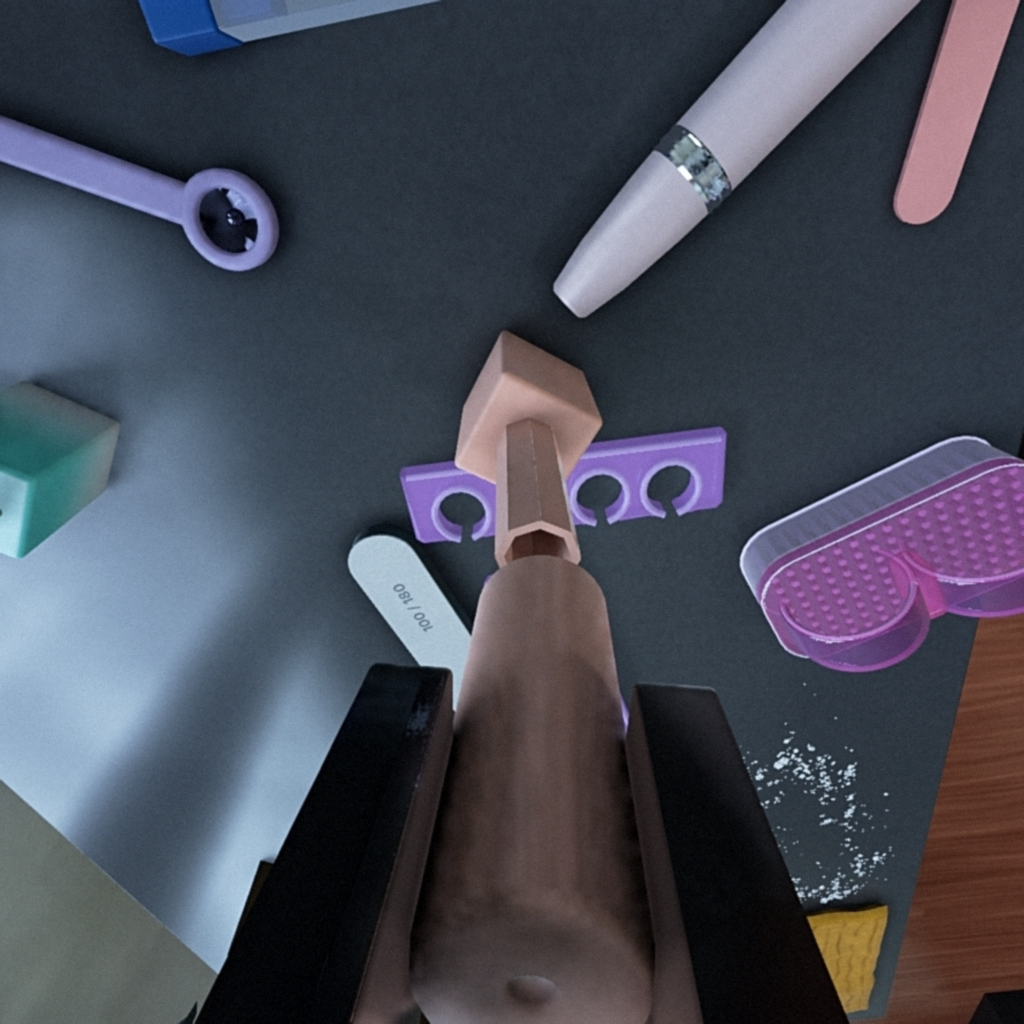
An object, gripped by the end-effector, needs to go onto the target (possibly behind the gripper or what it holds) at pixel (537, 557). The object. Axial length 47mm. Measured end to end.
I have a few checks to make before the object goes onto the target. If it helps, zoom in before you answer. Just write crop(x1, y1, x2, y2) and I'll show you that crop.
crop(320, 444, 900, 1024)
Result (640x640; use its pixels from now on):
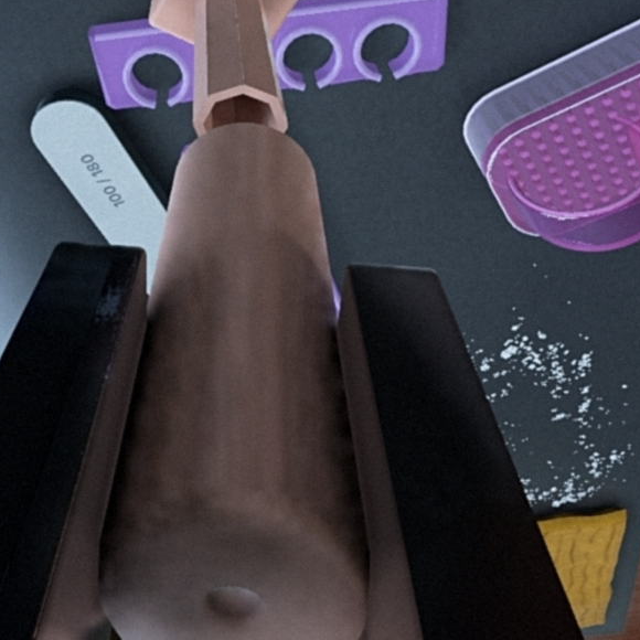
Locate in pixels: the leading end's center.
(244,187)
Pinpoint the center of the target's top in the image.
(240,125)
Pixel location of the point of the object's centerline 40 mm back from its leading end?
(236,489)
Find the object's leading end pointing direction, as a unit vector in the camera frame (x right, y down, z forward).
[0.06, -0.35, 0.93]
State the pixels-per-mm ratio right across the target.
6.9
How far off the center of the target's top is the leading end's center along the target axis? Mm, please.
13.5 mm
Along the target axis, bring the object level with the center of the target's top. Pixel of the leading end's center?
(239,125)
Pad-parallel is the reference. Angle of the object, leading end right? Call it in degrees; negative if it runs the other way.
0
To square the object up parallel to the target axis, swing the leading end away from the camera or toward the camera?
toward
